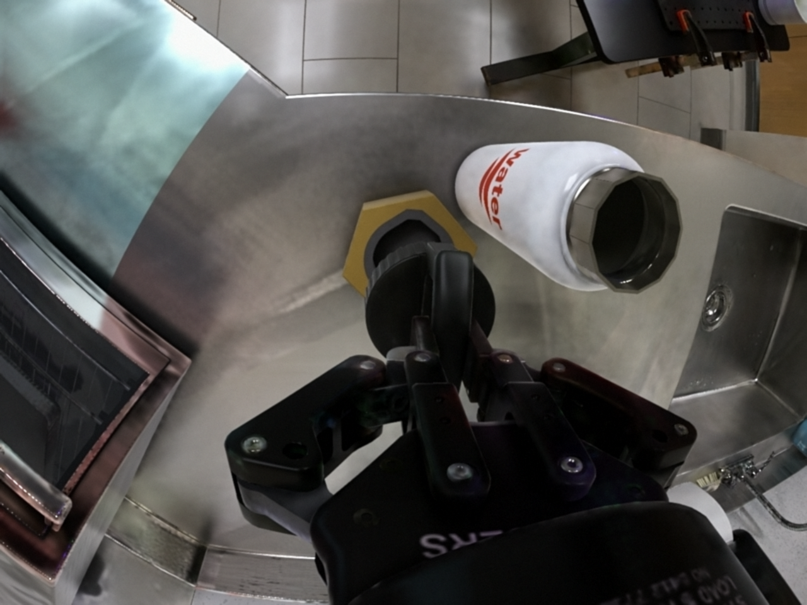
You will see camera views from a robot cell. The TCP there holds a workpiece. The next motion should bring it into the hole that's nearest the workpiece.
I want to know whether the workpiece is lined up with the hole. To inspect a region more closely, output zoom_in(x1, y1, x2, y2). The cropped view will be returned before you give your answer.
zoom_in(300, 150, 560, 410)
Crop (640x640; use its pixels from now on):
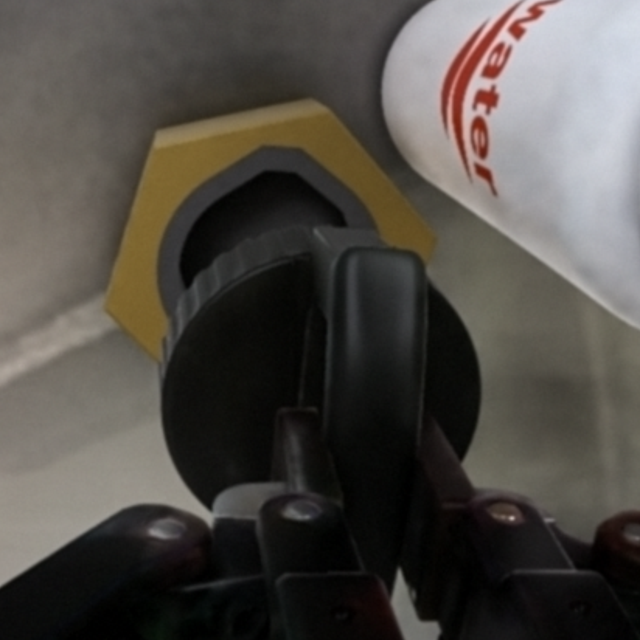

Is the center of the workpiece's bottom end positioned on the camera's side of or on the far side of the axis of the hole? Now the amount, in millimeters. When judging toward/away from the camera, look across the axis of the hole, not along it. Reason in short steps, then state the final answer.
Leading end at x=310, y=372, hole at x=271, y=273
Gap along the axis ≈ 143.8 mm
Pushed straight in, it lands at x=258, y=230
Its miss has a component of 44.3 px towards the camera
Scale that way ≈ 2.57 px/mm
Offset = 44.3 / 2.57 = 17.2 mm
Answer: 17.2 mm to the camera's side

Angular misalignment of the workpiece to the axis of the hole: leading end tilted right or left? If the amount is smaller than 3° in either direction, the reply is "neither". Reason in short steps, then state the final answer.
Leading end at x=310, y=372
50 mm back along its center line: x=349, y=474
If it were straight, that would be at x=347, y=474
The difference has a component of 1.7 px right
At about 5.59 px/mm, that's 1.7 / 5.59 = 0.3 mm
Its tail end leans asin(0.3 / 50) = 0° that way
Answer: neither

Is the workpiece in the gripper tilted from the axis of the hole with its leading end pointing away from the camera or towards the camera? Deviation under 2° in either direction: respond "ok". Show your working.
If it were straight, the workpiece would be seen about 23° from end-on
It's seen about 23° from end-on
Its tail end leans 23 - 23 = 0°
Answer: ok

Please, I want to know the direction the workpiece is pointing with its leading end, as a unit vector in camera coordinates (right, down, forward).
[-0.09, -0.37, 0.93]
